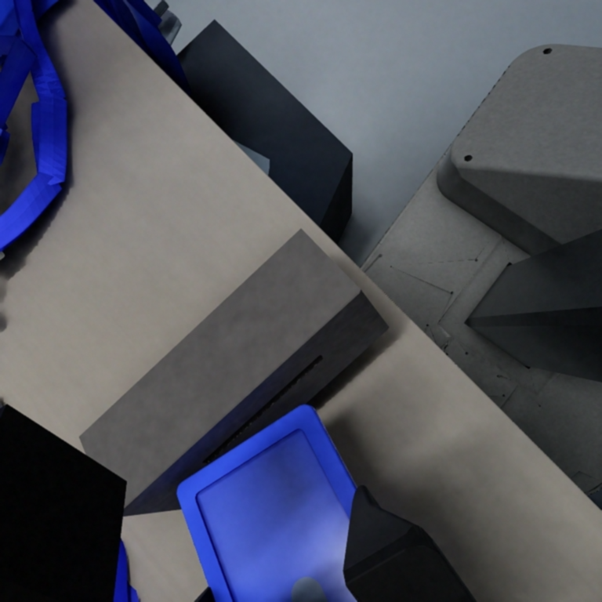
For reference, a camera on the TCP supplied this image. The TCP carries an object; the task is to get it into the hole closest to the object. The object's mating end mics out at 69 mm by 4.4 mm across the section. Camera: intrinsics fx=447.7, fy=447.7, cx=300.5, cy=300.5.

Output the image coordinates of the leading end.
(241, 444)
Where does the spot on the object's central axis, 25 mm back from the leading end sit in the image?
(266, 502)
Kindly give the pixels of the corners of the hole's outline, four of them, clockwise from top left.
(201, 462), (320, 354), (324, 357), (208, 462)
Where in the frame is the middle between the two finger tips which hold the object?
(294, 547)
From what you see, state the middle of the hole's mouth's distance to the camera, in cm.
20.1 cm
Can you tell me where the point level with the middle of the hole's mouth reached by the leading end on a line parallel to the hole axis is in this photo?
(232, 430)
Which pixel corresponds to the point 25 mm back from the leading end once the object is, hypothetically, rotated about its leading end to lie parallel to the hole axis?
(273, 496)
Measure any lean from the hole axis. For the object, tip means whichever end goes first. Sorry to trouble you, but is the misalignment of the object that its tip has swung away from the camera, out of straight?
No
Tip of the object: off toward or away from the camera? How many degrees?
Toward, 5.2°
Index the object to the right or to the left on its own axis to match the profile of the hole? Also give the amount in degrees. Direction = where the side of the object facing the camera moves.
1.5 degrees left
